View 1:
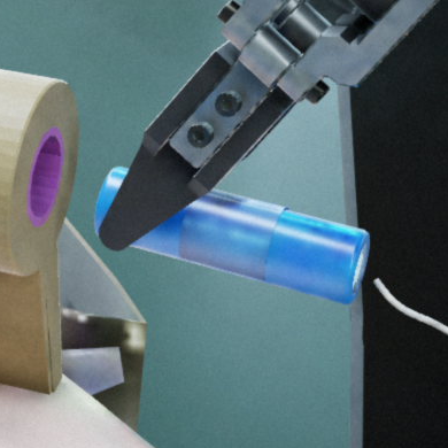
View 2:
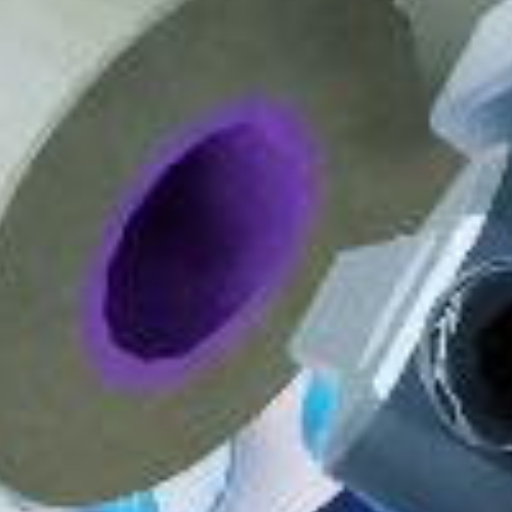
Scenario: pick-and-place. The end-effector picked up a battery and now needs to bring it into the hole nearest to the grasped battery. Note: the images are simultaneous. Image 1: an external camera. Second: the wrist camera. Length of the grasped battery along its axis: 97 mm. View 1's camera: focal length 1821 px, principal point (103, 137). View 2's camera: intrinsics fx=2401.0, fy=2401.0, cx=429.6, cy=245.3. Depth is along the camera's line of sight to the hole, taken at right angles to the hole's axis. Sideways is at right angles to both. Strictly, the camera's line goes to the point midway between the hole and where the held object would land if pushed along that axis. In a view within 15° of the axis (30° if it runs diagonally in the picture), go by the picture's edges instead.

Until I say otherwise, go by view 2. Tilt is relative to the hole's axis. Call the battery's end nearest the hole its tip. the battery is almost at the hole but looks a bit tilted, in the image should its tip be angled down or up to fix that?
its tip should be angled down.
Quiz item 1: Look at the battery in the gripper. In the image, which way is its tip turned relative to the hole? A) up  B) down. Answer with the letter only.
A
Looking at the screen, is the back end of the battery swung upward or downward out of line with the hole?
downward
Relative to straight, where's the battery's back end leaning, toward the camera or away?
It's leaning away from the camera.
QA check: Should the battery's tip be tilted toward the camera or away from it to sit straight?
The tip should be tilted 4° away from the camera.
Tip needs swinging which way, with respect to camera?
Away from the camera.
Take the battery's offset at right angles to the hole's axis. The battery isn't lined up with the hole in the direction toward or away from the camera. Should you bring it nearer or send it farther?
Nearer
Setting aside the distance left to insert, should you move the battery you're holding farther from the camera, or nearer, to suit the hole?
Nearer
